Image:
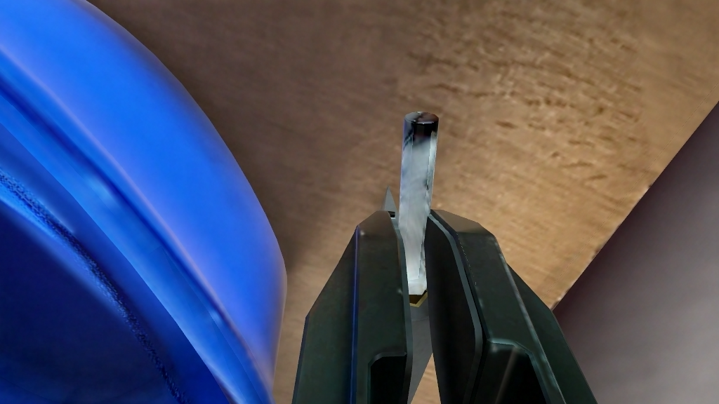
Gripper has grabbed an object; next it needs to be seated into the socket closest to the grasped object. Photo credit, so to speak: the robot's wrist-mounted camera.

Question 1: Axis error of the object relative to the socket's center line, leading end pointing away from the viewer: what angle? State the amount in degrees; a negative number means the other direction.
11
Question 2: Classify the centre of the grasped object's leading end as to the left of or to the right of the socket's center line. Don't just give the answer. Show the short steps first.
Leading end at [409, 282], socket at [399, 285]
Gap along the axis ≈ 1.8 mm
Pushed straight in, it lands at [407, 287]
Its miss has a component of 8.1 px to the right
Scale that way ≈ 3.74 px/mm
Offset = 8.1 / 3.74 = 2.2 mm
Final answer: right
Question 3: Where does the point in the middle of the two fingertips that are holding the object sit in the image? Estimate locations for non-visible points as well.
[412, 217]
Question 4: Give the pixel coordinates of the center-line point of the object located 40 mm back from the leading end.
[419, 145]
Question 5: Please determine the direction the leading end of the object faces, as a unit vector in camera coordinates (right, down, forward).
[0.00, 0.86, 0.52]
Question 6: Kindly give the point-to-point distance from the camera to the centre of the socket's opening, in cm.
12.1 cm
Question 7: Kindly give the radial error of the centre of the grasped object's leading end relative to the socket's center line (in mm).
2.2 mm
